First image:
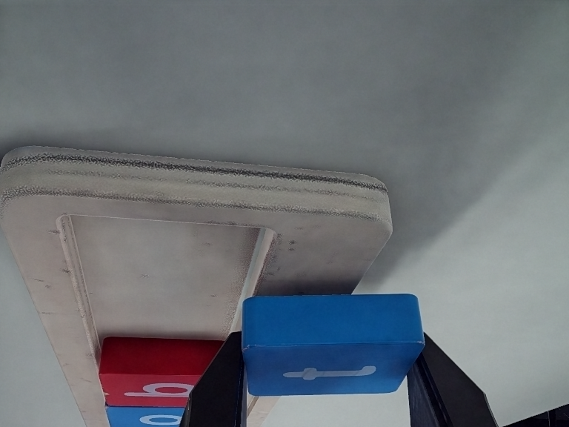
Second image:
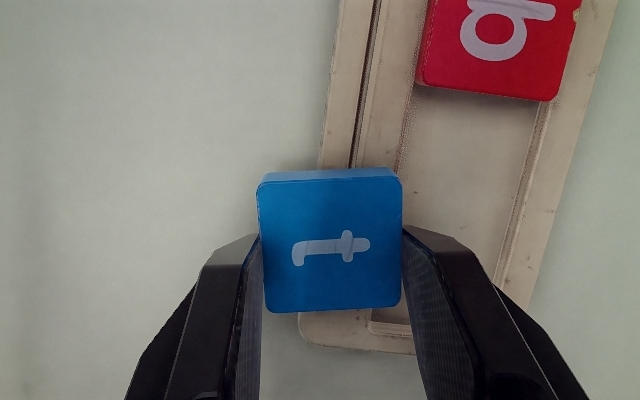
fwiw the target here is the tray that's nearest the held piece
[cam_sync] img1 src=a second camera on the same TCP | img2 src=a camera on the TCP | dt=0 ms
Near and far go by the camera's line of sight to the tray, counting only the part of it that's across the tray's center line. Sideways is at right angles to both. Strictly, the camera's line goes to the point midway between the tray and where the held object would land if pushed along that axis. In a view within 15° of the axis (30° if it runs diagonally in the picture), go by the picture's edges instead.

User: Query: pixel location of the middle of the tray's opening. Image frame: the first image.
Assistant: [166, 306]

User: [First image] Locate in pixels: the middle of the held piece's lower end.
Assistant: [325, 327]

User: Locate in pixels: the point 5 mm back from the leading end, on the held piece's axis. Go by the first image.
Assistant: [326, 351]

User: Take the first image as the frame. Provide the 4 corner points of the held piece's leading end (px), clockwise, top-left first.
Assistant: [241, 295], [420, 292], [391, 351], [248, 354]

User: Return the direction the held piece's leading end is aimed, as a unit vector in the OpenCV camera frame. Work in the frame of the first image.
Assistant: [-0.03, -0.85, 0.53]

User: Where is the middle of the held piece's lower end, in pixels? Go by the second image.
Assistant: [329, 233]

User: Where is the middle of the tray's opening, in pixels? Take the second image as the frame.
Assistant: [453, 223]

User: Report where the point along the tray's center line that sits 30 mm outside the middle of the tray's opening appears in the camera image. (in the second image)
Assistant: [502, 274]

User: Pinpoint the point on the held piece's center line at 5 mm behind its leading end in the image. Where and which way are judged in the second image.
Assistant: [330, 240]

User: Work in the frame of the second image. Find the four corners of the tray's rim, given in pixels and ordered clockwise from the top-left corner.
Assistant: [414, 78], [552, 97], [486, 343], [368, 331]

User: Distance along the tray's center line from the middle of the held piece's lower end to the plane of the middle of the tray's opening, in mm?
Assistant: 4.9 mm

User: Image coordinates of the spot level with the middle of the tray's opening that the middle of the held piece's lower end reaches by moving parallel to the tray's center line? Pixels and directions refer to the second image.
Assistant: [328, 226]

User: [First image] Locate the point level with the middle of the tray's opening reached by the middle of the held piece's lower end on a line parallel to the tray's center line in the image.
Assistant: [323, 304]

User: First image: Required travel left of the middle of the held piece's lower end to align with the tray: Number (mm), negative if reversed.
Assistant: +32.1

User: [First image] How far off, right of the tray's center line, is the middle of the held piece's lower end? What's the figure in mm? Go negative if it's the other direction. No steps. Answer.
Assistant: +32.1

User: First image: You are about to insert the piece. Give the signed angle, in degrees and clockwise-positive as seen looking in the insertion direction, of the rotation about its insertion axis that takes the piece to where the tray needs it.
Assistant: +10°

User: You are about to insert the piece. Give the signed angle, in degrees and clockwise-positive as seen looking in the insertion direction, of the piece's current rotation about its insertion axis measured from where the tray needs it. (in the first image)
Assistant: -10°
